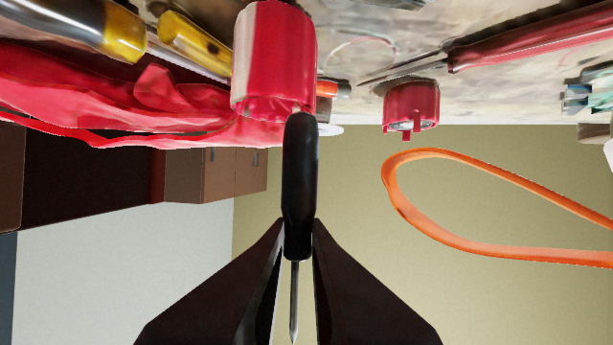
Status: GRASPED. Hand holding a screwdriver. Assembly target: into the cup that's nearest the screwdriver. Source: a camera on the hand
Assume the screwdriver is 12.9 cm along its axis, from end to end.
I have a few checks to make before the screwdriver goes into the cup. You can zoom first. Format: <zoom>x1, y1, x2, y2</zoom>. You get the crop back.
<zoom>190, 10, 450, 270</zoom>
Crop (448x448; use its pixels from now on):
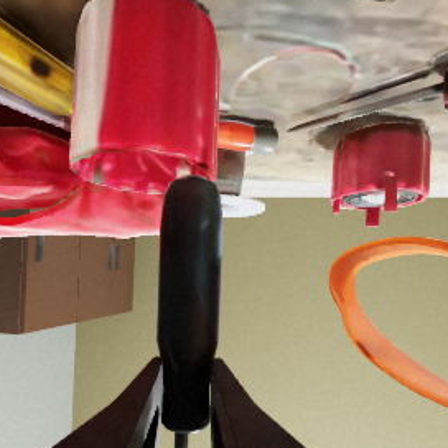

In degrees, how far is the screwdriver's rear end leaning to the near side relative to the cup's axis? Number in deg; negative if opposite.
1

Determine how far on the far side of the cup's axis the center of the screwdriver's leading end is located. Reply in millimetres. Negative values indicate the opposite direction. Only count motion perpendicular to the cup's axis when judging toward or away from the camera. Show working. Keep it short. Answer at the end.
Leading end at (193, 179), cup at (145, 175)
Gap along the axis ≈ 2.8 mm
Pushed straight in, it lands at (193, 170)
Its miss has a component of 8.6 px to the near side
Scale that way ≈ 0.91 px/mm
Offset = 8.6 / 0.91 = 9.5 mm
Answer: -9.5
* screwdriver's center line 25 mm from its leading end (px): (191, 254)
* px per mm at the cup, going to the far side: 0.9
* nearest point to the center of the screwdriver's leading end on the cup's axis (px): (144, 183)
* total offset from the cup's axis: 18.9 mm
